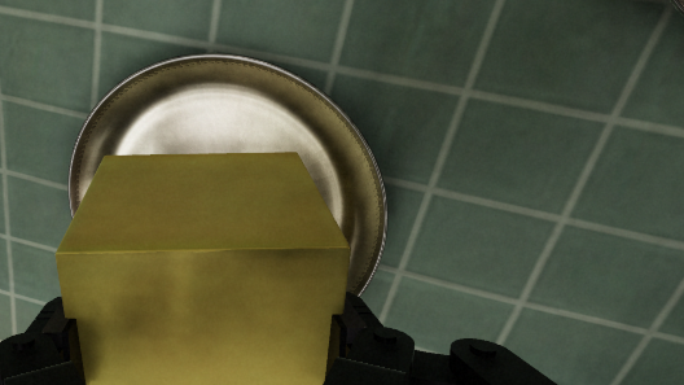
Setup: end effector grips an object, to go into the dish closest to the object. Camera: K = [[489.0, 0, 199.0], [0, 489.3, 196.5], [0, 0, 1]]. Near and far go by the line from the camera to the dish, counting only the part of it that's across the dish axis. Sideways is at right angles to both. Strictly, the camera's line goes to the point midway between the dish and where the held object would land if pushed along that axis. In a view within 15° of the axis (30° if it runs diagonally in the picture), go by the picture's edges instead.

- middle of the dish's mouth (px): (214, 219)
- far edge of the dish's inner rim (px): (161, 324)
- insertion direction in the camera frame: [0.25, -0.40, 0.88]
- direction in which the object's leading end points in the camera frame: [-0.01, -0.41, 0.91]
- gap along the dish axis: 18.0 mm
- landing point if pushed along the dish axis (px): (211, 217)
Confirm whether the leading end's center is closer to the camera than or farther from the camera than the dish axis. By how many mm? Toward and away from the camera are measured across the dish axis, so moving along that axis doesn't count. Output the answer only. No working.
closer, 0.2 mm
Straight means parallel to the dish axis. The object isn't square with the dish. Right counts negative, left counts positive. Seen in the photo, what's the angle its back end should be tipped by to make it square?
13°
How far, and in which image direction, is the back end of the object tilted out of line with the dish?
13° to the right
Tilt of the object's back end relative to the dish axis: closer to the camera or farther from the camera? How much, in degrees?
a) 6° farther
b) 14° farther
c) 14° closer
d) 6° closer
d
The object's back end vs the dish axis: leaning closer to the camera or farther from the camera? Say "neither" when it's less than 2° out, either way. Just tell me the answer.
closer
